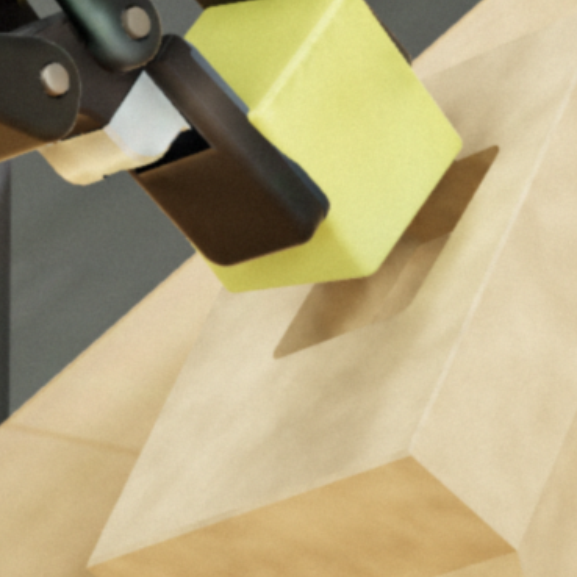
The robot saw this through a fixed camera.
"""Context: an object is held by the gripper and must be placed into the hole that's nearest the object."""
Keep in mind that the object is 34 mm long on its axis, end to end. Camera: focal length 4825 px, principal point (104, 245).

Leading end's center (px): (346, 219)
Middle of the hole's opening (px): (385, 252)
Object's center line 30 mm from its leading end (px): (243, 77)
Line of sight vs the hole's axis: 67°
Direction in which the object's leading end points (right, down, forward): [0.53, 0.69, 0.50]
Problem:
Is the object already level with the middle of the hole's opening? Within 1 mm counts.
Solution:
No
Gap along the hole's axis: 0.8 cm
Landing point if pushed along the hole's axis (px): (384, 253)
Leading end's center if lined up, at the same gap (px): (347, 218)
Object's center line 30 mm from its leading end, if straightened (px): (208, 91)
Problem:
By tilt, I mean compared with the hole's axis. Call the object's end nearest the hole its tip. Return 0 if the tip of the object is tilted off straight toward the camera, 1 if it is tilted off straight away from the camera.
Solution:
1
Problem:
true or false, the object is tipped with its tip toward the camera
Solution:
false
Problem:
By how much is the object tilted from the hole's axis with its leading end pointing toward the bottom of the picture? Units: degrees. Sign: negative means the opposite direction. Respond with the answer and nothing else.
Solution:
10
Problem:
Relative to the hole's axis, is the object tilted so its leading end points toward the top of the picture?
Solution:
No
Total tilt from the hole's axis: 13°
